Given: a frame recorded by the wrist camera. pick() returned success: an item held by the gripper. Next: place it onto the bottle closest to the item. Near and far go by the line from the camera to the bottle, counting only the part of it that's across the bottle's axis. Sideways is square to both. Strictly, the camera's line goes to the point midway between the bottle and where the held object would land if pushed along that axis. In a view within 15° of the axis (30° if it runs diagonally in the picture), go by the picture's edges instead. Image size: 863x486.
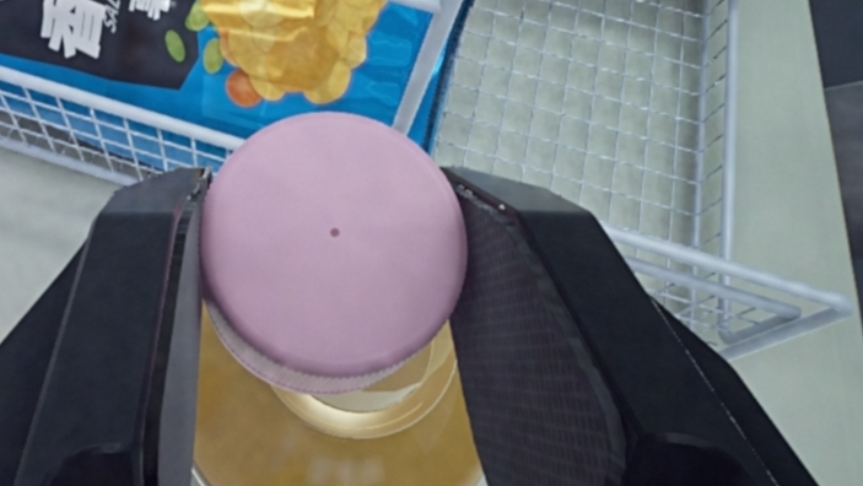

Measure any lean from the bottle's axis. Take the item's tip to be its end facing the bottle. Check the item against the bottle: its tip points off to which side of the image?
Left
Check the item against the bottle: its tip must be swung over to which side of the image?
Right
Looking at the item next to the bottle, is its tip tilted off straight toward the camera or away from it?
Its tip is tilted off away from the camera.
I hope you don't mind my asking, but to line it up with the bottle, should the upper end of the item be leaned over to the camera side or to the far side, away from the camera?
Far side
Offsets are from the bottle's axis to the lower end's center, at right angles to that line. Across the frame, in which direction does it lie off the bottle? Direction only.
left
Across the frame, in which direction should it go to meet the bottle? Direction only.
right
